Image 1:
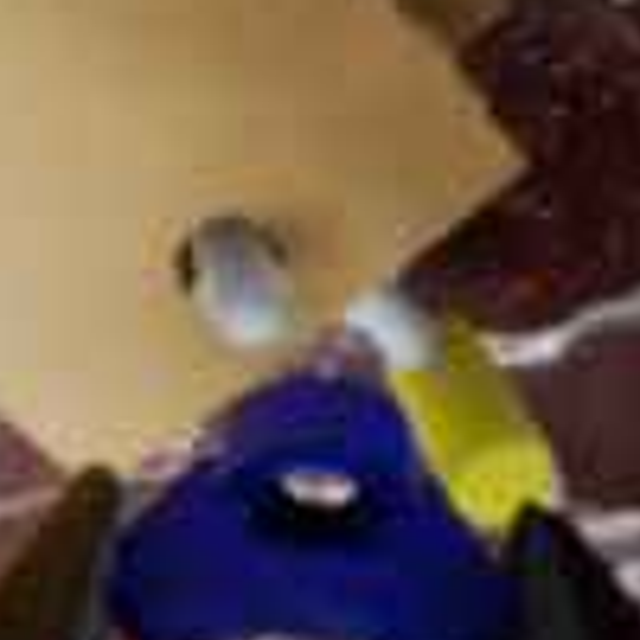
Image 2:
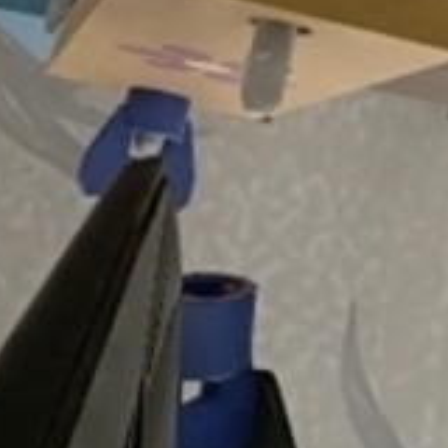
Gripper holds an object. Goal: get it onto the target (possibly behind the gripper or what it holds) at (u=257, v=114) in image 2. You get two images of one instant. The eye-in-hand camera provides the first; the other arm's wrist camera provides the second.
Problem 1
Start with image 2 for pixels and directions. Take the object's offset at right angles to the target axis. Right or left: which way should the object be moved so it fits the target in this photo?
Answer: right
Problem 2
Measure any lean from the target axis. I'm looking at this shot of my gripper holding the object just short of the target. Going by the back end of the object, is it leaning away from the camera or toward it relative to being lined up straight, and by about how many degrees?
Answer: Away from the camera, 13°
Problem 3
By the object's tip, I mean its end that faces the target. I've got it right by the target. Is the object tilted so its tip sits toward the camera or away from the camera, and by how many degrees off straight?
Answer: Tip toward the camera, 13°
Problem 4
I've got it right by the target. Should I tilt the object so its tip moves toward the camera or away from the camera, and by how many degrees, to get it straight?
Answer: Tip away from the camera, 13°
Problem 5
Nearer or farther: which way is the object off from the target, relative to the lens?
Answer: Farther
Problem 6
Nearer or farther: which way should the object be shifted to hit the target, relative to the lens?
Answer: Nearer
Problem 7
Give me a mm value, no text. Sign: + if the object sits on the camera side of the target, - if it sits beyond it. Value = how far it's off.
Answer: -3.1
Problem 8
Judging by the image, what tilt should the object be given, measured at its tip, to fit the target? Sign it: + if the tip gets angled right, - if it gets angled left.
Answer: 9°
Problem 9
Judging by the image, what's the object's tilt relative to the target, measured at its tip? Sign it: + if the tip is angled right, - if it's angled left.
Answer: -9°
